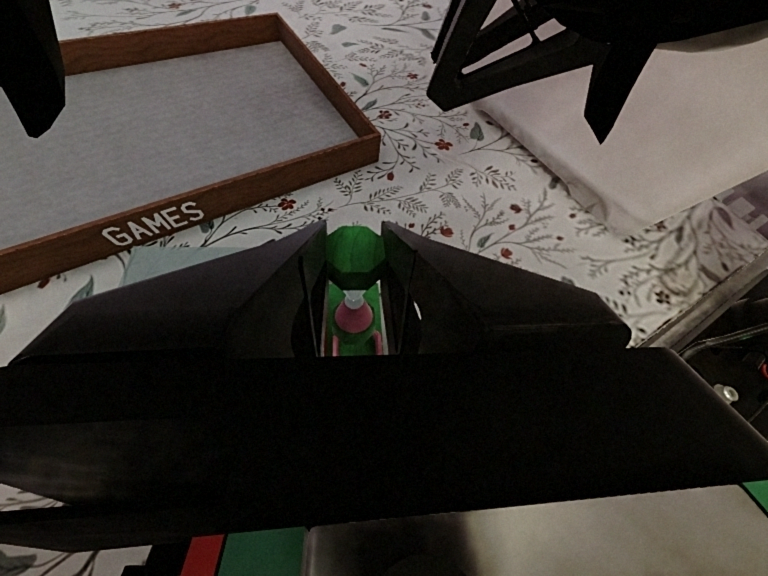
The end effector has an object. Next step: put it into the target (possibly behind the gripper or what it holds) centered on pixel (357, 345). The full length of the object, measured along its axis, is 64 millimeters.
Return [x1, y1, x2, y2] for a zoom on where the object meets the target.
[220, 180, 440, 400]
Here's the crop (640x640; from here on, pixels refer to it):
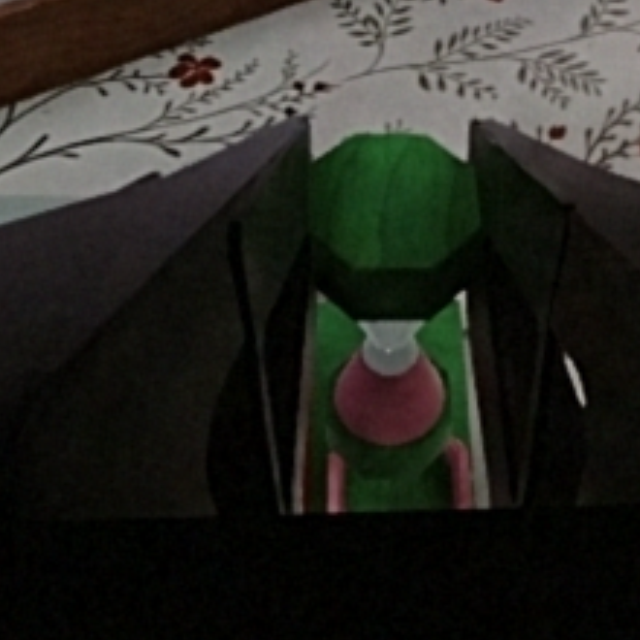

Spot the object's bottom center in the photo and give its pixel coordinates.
(389, 424)

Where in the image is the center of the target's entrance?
(399, 480)

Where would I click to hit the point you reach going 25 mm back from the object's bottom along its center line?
(390, 357)

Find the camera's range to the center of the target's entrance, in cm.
18.3 cm

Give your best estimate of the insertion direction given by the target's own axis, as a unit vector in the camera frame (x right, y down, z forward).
[-0.12, 0.42, 0.90]

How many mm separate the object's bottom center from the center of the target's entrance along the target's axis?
Hard to tell from nearly end-on: roughly 31 to 50 mm. A side view would help.

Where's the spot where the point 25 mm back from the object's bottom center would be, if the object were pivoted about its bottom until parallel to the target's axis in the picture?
(392, 378)

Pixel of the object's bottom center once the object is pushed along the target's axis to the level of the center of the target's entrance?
(386, 470)

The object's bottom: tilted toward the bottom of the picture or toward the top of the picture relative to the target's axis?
Down

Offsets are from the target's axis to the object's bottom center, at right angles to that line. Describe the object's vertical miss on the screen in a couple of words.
Too far up

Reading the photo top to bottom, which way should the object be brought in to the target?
Toward the bottom

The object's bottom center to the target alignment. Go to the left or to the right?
Right
